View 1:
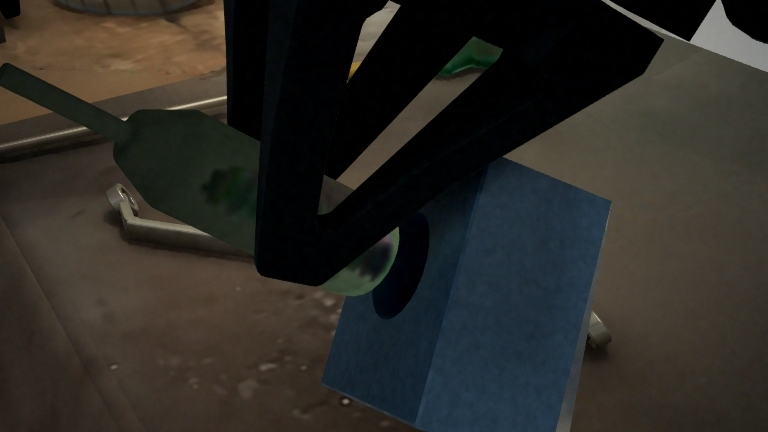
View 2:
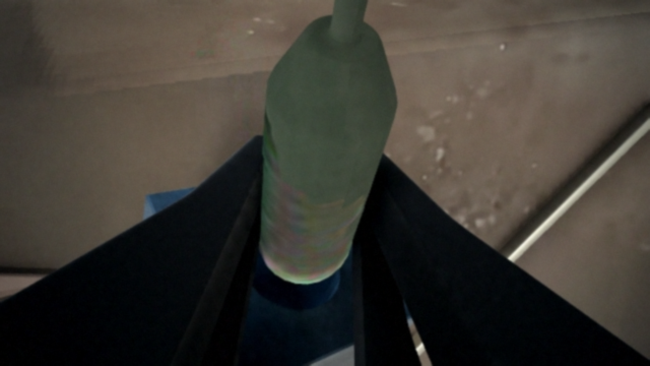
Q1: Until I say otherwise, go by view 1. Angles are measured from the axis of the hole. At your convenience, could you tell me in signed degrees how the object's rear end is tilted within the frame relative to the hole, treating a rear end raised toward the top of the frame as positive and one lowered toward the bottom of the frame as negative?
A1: +6°
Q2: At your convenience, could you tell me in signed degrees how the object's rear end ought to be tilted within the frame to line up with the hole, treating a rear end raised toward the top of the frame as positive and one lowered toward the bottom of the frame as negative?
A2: -6°
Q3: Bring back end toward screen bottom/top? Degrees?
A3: Toward screen bottom, 6°
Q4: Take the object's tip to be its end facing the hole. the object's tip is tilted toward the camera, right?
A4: no
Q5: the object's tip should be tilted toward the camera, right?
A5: yes
